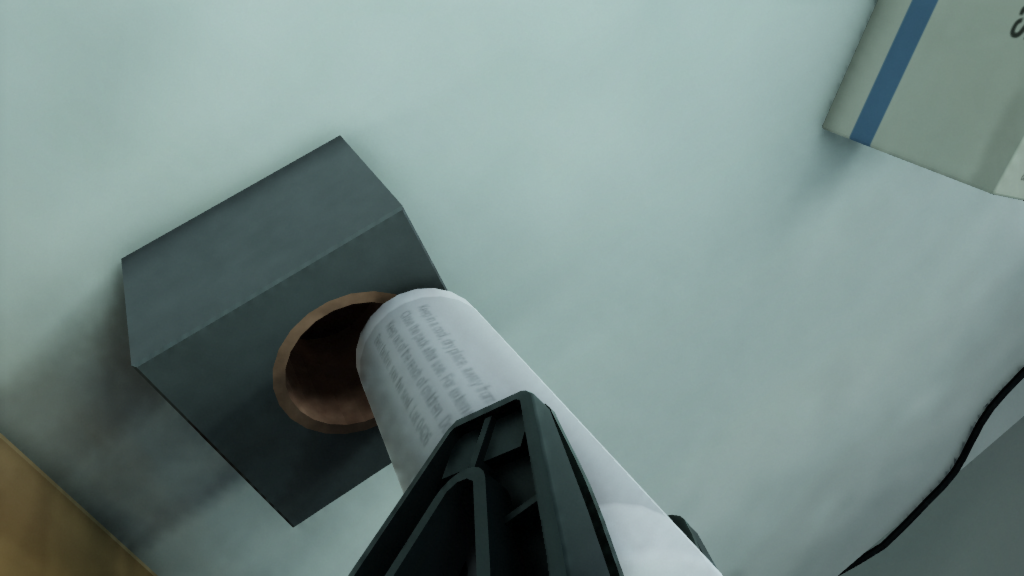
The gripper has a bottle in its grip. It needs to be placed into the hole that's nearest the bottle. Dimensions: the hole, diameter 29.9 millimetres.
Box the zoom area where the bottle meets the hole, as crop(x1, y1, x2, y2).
crop(70, 0, 530, 460)
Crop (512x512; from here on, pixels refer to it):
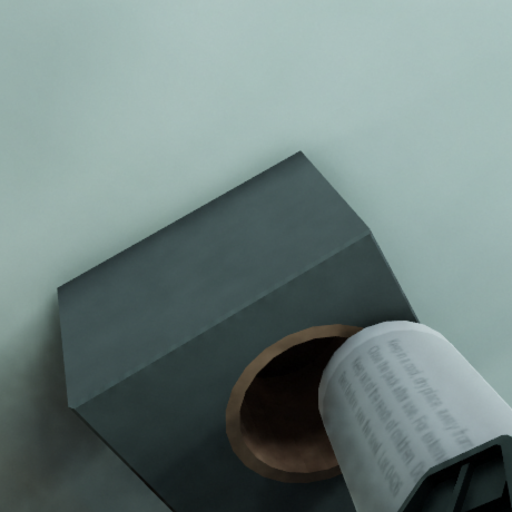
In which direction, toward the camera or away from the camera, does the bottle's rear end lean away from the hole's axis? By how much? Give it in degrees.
toward, 13.7 degrees
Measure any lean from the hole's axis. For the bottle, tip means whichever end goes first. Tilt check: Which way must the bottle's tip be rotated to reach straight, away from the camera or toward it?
The tip must be rotated 13.7° toward the camera.
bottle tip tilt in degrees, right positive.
1.7
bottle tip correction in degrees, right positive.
-1.7
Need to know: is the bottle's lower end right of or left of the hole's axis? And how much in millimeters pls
right, 12.7 mm
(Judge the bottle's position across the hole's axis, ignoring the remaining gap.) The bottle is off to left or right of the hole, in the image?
Right
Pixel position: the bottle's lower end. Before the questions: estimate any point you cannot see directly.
(390, 387)
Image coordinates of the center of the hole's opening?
(321, 407)
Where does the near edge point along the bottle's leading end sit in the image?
(357, 328)
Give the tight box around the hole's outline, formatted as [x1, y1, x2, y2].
[239, 336, 397, 472]
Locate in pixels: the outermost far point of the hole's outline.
(354, 457)
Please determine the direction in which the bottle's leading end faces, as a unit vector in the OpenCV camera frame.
[-0.34, -0.29, 0.90]
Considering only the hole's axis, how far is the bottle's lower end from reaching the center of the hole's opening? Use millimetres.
5.2 mm
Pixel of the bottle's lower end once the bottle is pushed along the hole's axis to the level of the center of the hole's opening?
(381, 373)
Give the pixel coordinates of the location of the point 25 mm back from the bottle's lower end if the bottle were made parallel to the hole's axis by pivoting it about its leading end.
(445, 468)
